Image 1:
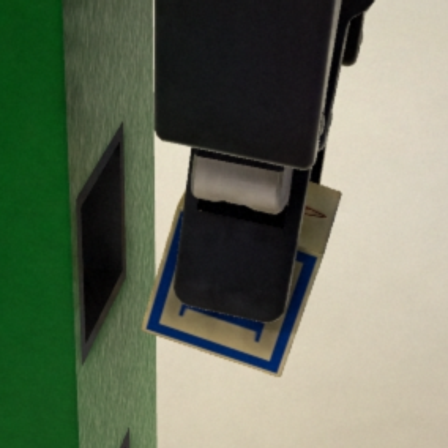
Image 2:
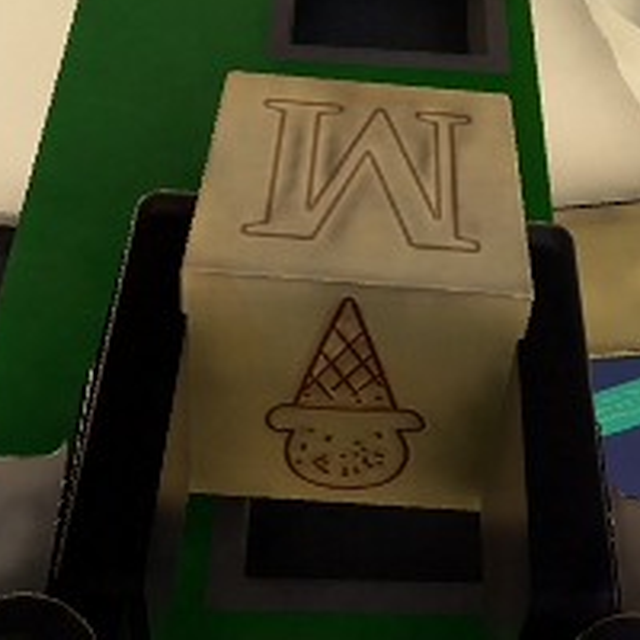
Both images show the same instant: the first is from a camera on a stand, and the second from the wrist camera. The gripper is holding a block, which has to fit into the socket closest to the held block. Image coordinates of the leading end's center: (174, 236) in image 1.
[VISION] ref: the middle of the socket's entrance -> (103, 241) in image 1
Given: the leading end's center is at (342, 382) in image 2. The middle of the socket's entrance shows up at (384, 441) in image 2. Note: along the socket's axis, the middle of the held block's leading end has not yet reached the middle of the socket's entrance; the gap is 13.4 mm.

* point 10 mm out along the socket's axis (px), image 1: (151, 245)
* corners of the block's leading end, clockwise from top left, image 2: (221, 273), (473, 292), (487, 514), (178, 494)
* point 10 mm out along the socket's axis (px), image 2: (391, 402)
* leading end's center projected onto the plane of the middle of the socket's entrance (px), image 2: (335, 436)
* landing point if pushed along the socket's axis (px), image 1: (109, 230)

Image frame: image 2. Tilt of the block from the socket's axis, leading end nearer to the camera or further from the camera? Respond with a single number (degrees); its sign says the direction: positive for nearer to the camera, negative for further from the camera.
14

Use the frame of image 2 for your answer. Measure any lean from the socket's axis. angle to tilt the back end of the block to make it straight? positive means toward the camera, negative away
+14°

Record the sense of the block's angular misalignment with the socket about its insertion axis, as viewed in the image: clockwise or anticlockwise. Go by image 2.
clockwise

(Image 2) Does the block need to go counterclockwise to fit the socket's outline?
Yes

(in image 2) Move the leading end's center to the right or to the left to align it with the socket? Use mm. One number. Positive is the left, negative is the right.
-5.6

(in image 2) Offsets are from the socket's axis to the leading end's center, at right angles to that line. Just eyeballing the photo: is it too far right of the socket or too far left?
It's too far left.

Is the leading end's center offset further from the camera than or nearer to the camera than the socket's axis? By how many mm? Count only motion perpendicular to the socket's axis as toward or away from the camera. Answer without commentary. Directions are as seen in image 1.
5.2 mm further

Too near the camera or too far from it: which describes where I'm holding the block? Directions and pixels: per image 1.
Too far from it.

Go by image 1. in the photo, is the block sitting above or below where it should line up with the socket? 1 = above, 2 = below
1

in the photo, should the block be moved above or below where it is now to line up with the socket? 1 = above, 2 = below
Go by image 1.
2
